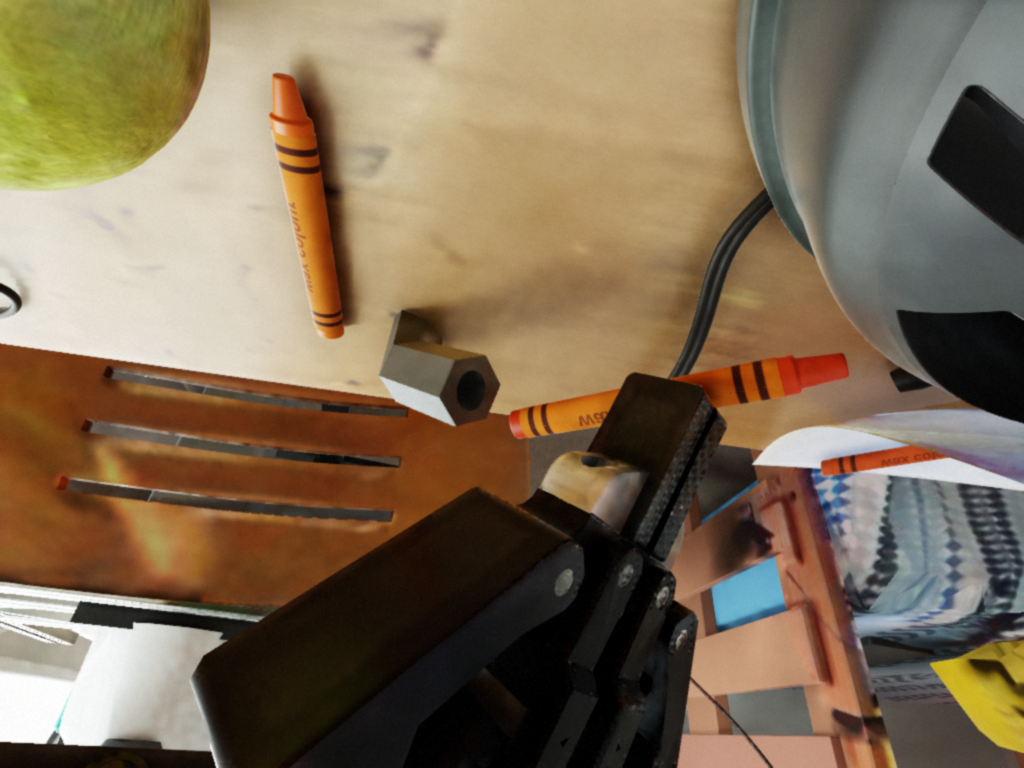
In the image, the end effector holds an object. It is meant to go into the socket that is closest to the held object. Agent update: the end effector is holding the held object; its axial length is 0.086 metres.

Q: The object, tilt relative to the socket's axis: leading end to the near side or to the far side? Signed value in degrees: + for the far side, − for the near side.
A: -6
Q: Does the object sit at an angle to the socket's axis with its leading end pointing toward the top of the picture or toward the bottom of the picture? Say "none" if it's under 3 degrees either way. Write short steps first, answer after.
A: Leading end at [514, 425]
50 mm back along its center line: [676, 395]
If it were straight, that would be at [657, 477]
The difference has a component of 84.3 px toward the top of the picture
At about 4.15 px/mm, that's 84.3 / 4.15 = 20.3 mm
Its tail end leans asin(20.3 / 50) = 24° that way, so its leading end points toward the bottom of the picture
Answer: down
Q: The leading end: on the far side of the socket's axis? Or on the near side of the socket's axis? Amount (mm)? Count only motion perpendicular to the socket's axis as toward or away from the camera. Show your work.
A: Leading end at [514, 425], socket at [471, 390]
Gap along the axis ≈ 3.3 mm
Pushed straight in, it lands at [507, 422]
Its miss has a component of 44.3 px to the far side
Scale that way ≈ 2.5 px/mm
Offset = 44.3 / 2.5 = 17.7 mm
Answer: far side, 17.7 mm
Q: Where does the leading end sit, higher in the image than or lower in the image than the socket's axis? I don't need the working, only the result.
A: lower
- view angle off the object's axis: 55 degrees
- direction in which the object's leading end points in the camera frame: [-0.80, 0.19, 0.57]
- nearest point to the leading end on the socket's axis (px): [478, 393]
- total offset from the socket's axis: 18.5 mm
